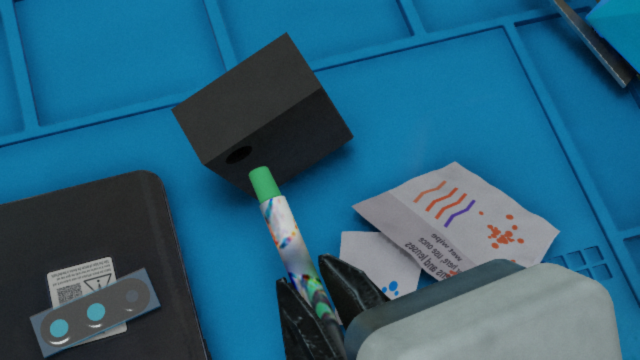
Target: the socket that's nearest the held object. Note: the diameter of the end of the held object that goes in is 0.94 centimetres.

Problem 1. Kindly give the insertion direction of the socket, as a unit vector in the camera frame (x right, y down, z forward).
[-0.51, -0.81, 0.30]
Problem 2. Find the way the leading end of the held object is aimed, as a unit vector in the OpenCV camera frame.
[-0.39, -0.90, 0.21]
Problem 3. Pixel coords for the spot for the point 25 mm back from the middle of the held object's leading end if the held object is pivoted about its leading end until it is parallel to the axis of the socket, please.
(293, 230)
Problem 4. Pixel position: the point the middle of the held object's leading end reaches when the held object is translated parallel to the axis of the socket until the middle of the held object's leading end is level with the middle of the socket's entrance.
(245, 148)
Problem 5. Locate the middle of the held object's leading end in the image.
(257, 169)
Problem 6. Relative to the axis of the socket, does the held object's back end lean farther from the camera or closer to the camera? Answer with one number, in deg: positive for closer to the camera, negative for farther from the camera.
-5
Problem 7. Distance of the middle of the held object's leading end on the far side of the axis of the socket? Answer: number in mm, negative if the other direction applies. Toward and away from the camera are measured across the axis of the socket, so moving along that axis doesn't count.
-2.1
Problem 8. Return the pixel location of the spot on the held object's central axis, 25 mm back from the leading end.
(285, 236)
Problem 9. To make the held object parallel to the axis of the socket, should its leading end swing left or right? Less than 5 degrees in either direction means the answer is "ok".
Left
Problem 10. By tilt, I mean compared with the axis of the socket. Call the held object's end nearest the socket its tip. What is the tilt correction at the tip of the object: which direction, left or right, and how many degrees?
Left, 8°
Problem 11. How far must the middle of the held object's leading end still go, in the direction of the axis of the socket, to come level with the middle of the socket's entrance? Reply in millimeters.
9.1 mm
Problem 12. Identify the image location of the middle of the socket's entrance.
(239, 155)
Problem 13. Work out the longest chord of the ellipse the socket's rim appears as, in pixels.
30
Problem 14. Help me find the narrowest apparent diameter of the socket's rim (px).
11
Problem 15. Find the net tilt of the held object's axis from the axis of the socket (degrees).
10
